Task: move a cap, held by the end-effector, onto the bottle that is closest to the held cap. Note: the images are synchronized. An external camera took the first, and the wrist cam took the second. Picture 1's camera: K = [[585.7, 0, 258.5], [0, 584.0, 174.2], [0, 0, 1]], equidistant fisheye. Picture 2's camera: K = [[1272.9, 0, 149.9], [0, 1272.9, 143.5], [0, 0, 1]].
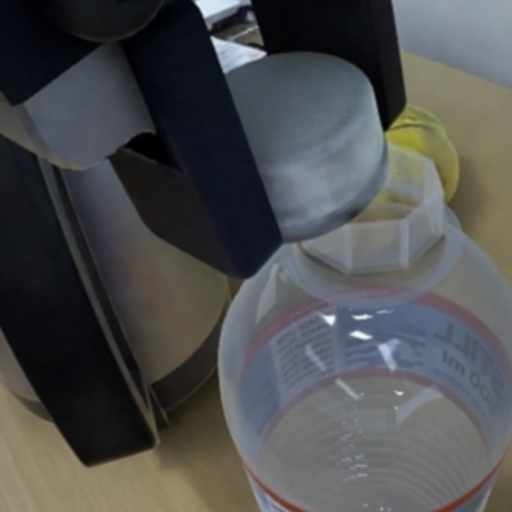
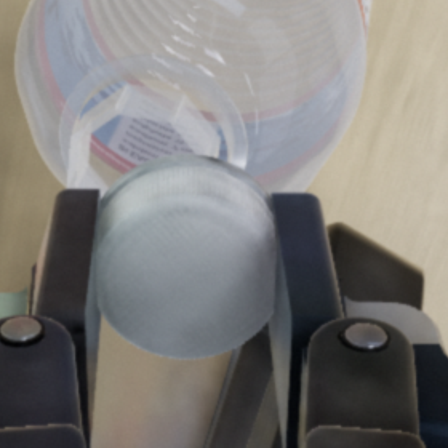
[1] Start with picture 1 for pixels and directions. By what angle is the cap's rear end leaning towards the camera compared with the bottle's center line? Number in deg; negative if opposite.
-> 8
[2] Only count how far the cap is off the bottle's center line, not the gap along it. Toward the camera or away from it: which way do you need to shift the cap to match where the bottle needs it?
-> Away
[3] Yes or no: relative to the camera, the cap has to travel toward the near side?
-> No
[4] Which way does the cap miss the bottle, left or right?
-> left
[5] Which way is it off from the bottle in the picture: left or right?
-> Left
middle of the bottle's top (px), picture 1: x=368, y=182
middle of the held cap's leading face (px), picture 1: x=291, y=169
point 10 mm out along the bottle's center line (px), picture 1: x=365, y=125
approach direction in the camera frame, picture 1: [0.15, 0.82, 0.56]
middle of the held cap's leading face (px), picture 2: x=186, y=239
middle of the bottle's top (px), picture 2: x=138, y=175
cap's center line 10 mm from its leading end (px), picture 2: x=187, y=273
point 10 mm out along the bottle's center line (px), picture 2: x=124, y=205
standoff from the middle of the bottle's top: 4.4 mm
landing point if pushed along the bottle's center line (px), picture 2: x=190, y=225
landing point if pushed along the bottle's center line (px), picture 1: x=295, y=193
